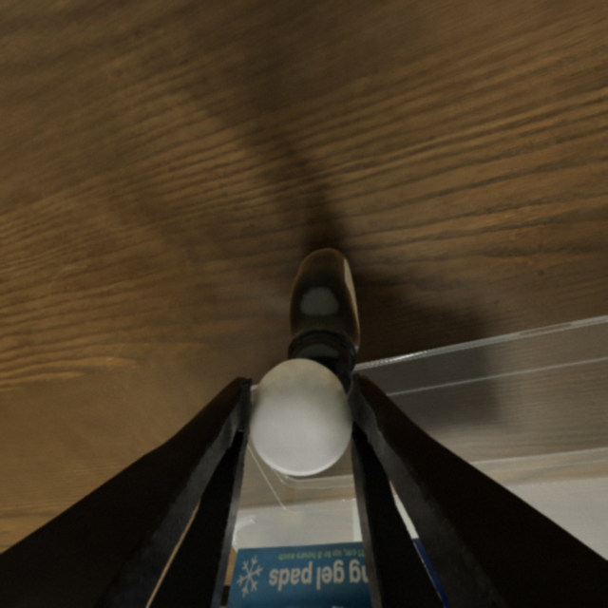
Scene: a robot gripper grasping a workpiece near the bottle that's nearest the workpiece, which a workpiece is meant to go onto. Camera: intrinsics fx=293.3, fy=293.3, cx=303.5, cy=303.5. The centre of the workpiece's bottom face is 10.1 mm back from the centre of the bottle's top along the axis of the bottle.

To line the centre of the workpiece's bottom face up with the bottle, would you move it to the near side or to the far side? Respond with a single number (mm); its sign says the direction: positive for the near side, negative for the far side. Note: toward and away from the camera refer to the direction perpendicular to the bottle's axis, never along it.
+0.7

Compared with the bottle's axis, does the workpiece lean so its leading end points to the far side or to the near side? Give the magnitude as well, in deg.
24 degrees to the far side

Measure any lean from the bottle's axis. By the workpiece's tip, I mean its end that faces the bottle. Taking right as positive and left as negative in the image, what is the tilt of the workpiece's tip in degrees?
-6°

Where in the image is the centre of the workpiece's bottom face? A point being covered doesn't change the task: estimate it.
(299, 399)

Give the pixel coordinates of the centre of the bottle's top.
(318, 381)

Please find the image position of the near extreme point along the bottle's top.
(323, 355)

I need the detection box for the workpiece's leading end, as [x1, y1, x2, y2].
[258, 358, 341, 439]

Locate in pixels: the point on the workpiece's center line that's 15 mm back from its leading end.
(300, 417)

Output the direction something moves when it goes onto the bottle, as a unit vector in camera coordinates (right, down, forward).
[0.12, -0.42, 0.90]

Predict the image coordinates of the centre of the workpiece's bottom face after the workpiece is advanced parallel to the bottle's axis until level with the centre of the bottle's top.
(303, 380)

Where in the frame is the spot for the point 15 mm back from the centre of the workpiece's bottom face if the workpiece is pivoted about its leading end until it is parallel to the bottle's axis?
(293, 434)
